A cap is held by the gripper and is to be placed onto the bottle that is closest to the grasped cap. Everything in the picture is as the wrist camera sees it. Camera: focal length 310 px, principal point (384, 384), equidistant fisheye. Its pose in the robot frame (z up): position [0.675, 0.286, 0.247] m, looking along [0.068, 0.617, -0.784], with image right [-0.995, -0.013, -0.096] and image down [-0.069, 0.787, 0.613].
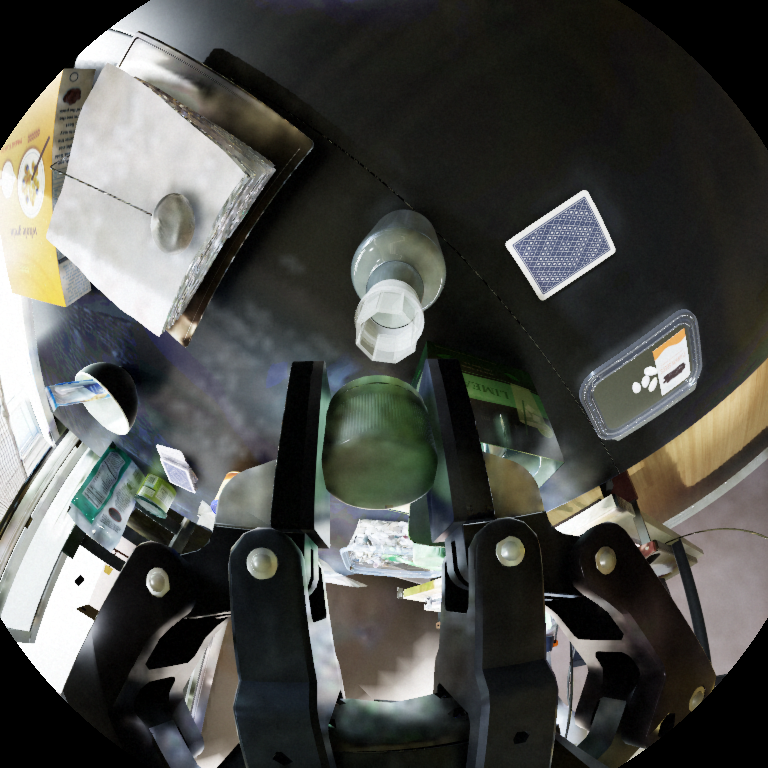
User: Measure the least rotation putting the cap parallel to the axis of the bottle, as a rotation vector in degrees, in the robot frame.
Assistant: [-5, 8, 0]
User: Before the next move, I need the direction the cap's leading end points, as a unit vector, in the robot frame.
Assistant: [0.14, 0.09, -0.99]
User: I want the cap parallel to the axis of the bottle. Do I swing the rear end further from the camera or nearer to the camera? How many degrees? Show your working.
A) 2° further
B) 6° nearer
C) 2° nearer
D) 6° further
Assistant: Leading end at (376, 417)
20 mm back along its center line: (379, 478)
If it were straight, that would be at (366, 483)
The difference has a component of 5.6 px nearer to the camera
At about 2.65 px/mm, that's 5.6 / 2.65 = 2.1 mm
Its rear end leans asin(2.1 / 20) = 6° that way, so its leading end points further from the camera
So: D
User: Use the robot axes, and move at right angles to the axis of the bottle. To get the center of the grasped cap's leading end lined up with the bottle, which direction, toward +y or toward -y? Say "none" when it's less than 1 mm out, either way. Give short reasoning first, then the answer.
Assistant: Move to the right ≈ -1.2 mm, along [-0.99, 0.13, 0.00]
Move further from the camera ≈ -6.3 mm, along [0.13, 0.99, 0.00]
y: -1.2 × 0.13 + -6.3 × 0.99 = -6.4 mm
So: -y
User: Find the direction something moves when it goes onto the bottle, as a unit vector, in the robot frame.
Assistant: [0.00, 0.00, -1.00]
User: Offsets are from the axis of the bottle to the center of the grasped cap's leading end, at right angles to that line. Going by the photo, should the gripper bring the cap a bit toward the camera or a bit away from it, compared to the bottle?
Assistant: A bit toward the camera, 6.3 mm.
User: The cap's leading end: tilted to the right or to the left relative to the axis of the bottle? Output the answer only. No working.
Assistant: Left
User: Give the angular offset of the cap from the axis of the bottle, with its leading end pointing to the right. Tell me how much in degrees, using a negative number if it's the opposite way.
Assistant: -8
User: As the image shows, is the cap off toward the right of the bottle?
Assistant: Yes
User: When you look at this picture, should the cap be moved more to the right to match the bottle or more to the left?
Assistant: left
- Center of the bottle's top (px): (386, 336)
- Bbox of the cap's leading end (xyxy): [327, 374, 425, 451]
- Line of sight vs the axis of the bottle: 30°
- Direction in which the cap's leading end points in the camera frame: [-0.05, -0.55, 0.84]
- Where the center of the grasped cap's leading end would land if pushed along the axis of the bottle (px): (387, 354)
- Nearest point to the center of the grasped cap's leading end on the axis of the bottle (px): (375, 397)
